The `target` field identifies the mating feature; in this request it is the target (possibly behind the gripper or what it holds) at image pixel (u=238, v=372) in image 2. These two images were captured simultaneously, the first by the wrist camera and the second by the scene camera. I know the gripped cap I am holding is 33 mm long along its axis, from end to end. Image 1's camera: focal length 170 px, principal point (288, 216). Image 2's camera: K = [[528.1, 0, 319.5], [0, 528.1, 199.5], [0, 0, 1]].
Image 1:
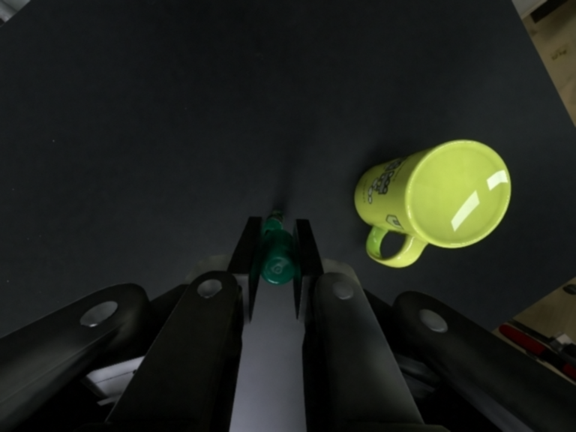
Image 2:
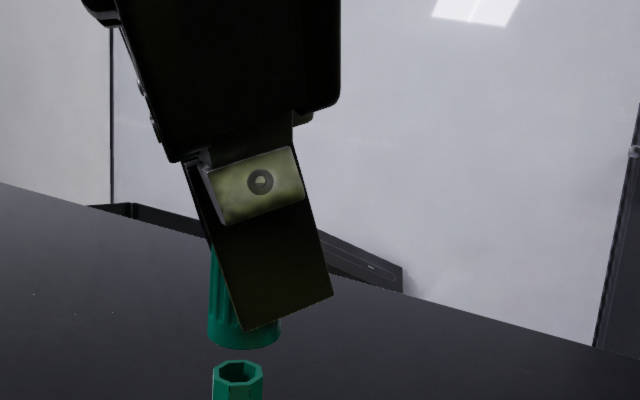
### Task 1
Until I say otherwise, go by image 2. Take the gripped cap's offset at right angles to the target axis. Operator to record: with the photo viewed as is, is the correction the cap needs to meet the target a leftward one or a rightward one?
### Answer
Leftward
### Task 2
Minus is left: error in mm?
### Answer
1.2 mm
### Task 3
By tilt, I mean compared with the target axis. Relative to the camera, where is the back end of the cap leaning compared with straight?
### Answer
Toward the camera
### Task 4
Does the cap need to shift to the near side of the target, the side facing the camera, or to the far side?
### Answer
far
